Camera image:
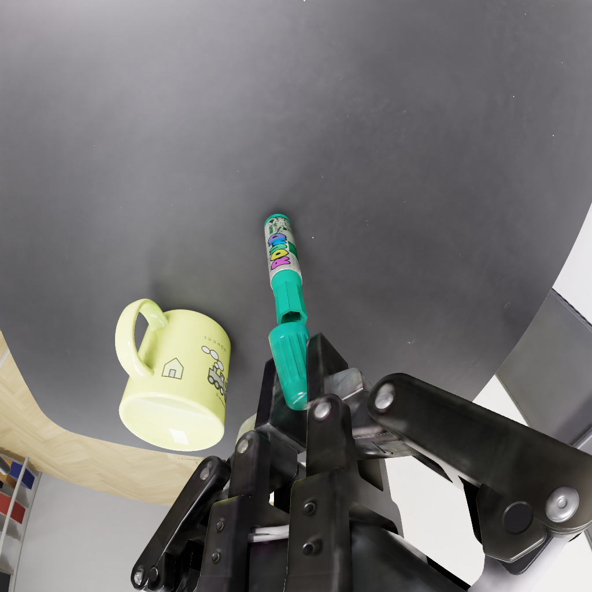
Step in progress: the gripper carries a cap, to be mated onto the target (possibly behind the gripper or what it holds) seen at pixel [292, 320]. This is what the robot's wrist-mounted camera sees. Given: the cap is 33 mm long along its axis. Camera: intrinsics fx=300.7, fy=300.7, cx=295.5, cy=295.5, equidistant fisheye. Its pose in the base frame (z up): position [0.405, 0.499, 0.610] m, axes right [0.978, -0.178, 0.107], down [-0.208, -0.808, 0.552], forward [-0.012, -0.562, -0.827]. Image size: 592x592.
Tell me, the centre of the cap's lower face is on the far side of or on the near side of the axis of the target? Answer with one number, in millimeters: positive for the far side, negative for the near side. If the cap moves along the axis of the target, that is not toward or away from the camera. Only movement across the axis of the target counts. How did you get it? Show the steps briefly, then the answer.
Leading end at [288, 334], target at [292, 320]
Gap along the axis ≈ 3.3 mm
Pushed straight on, it lands at [287, 329]
Its miss has a component of 8.3 px to the far side
Scale that way ≈ 1.79 px/mm
Offset = 8.3 / 1.79 = 4.6 mm
Answer: 4.6
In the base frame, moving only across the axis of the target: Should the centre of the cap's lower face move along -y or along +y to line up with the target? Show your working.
Move right ≈ 2.7 mm, along [1.00, -0.08, 0.00]
Move to the far side ≈ -4.6 mm, along [-0.08, -1.00, 0.00]
y: 2.7 × -0.08 + -4.6 × -1.0 = 4.4 mm
Answer: +y
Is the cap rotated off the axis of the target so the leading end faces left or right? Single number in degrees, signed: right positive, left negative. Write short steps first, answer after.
Leading end at [288, 334]
30 mm back along its center line: [305, 397]
If it were straight, that would be at [295, 389]
The difference has a component of 8.1 px right
At about 2.76 px/mm, that's 8.1 / 2.76 = 2.9 mm
Its back end leans asin(2.9 / 30) = 6° that way, so its leading end points left
Answer: -6
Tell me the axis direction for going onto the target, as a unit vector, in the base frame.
[0.00, 0.00, -1.00]
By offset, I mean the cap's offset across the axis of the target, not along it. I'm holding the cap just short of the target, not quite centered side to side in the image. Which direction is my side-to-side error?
Leftward.
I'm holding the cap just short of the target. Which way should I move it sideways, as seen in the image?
Right.
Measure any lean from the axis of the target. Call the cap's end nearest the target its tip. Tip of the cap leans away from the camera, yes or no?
No
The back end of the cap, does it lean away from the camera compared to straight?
Yes
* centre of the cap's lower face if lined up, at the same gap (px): [293, 325]
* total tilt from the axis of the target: 15°
